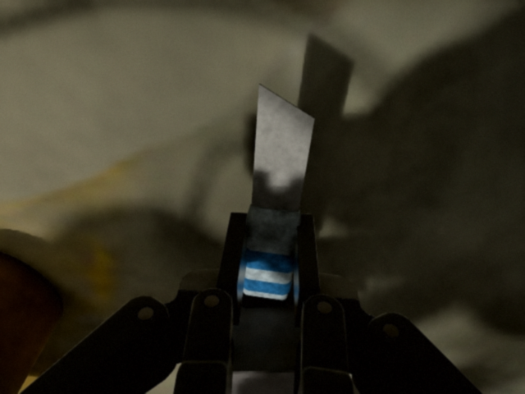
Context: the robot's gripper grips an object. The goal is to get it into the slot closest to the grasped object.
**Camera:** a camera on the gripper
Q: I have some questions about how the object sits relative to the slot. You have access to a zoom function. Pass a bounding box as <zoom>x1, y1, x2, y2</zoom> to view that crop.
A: <zoom>110, 150, 340, 380</zoom>
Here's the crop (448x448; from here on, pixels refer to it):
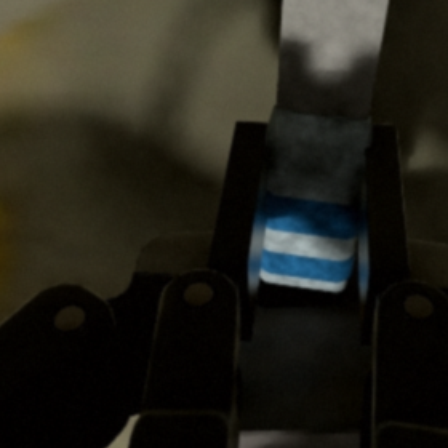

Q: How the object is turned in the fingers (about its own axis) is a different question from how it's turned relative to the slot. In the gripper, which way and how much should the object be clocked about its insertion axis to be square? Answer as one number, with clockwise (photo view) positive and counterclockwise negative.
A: -4°

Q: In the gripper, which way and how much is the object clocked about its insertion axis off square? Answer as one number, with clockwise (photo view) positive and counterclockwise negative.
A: 4°

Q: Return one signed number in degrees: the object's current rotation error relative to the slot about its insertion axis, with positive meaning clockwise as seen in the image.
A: 5

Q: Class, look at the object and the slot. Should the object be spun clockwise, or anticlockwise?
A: anticlockwise

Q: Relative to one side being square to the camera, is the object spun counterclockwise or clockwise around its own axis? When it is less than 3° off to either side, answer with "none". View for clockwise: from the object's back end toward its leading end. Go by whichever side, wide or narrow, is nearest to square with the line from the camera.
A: none

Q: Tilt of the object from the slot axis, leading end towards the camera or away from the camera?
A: Away

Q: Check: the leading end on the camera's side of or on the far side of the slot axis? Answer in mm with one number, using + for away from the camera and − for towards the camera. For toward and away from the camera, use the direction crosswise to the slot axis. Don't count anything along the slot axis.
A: 0

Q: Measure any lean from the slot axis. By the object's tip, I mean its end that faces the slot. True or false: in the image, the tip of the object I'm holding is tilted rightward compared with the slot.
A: False

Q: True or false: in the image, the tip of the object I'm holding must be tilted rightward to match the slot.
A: True
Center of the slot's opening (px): x=302, y=291
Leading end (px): x=302, y=281
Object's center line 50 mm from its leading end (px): x=320, y=124
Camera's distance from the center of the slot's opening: 17.6 cm
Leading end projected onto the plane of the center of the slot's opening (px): x=304, y=292
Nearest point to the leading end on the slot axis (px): x=300, y=279
